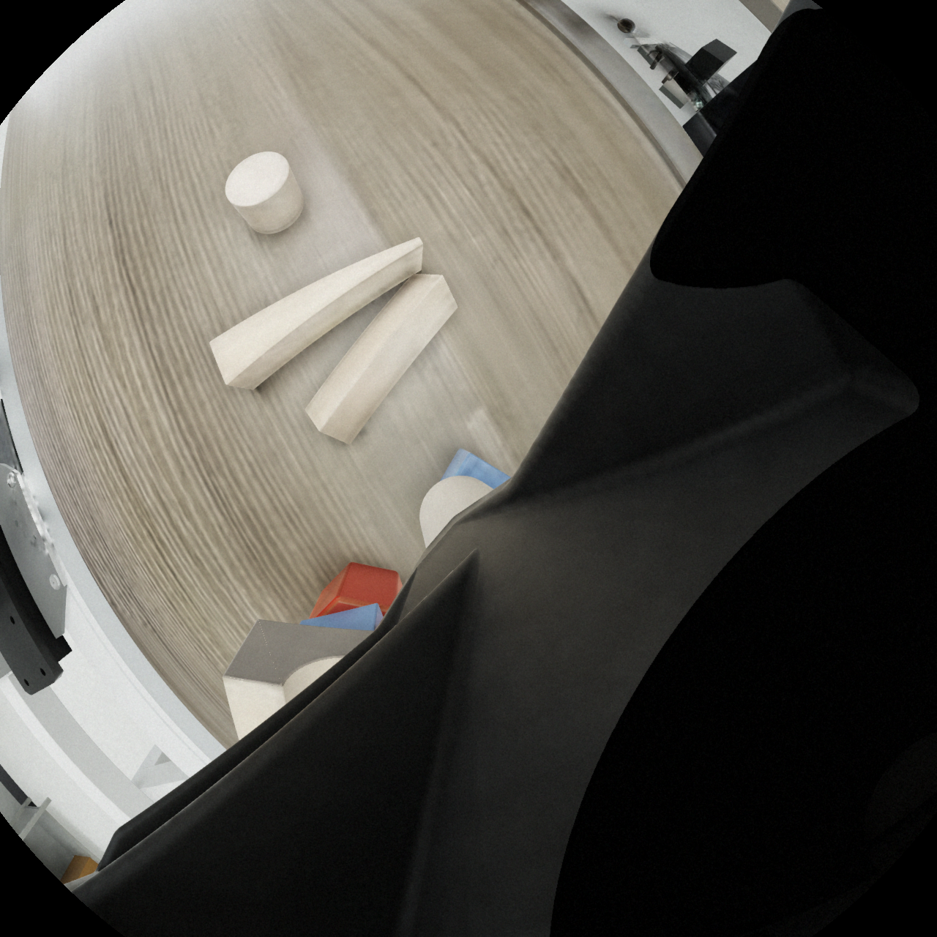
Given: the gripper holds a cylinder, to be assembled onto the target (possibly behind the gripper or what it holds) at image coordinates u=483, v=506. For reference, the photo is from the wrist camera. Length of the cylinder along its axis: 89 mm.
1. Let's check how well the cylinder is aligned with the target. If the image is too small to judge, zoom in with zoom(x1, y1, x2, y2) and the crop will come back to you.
zoom(310, 380, 550, 620)
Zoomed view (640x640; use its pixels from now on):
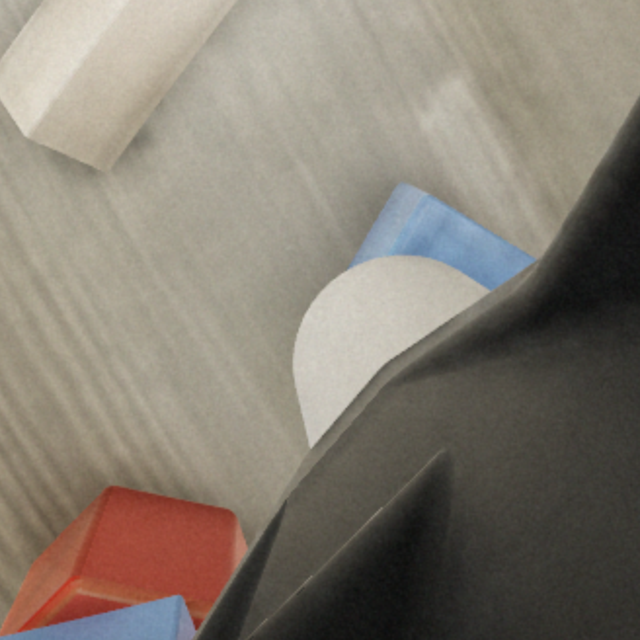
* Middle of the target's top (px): (462, 336)
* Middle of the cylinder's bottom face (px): (401, 361)
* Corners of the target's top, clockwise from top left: (426, 191), (602, 298), (496, 471), (317, 374)
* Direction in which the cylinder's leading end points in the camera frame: [-0.17, -0.10, 0.98]
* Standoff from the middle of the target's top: 2.1 mm
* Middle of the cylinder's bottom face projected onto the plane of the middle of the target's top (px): (399, 358)
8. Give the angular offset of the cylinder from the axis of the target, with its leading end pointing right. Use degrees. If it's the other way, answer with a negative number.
-1.5
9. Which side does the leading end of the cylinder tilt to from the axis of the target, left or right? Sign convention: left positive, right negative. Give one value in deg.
1.5
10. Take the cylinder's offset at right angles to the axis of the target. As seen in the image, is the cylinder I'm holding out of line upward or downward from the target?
downward
